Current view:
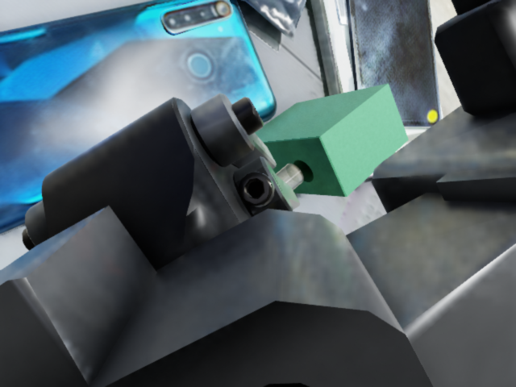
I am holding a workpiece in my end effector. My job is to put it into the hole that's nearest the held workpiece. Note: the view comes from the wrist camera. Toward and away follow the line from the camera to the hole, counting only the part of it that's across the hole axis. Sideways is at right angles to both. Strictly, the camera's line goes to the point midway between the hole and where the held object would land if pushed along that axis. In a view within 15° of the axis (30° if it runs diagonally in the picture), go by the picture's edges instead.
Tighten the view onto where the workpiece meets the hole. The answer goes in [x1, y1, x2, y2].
[230, 110, 330, 210]
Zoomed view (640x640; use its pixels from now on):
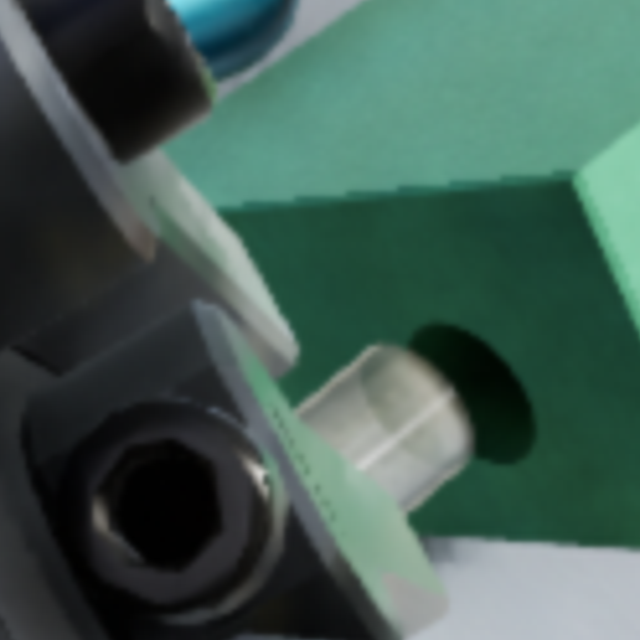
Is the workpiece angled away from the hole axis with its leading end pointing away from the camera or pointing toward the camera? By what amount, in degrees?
0°
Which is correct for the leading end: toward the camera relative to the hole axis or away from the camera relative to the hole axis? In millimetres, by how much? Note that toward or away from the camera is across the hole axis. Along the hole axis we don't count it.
Away, 2.1 mm
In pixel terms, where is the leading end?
(416, 407)
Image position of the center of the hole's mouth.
(470, 394)
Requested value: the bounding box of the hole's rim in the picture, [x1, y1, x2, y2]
[407, 322, 535, 464]
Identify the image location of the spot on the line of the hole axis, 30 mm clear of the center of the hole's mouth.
(175, 634)
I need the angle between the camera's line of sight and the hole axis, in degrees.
57°
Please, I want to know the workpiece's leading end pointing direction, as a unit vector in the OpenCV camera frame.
[0.69, -0.57, 0.45]
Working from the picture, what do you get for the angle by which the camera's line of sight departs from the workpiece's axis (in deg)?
58°
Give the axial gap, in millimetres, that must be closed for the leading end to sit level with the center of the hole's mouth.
2.9 mm
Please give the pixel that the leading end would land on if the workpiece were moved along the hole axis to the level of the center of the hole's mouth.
(442, 385)
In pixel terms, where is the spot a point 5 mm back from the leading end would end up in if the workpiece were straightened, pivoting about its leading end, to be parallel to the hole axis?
(369, 444)
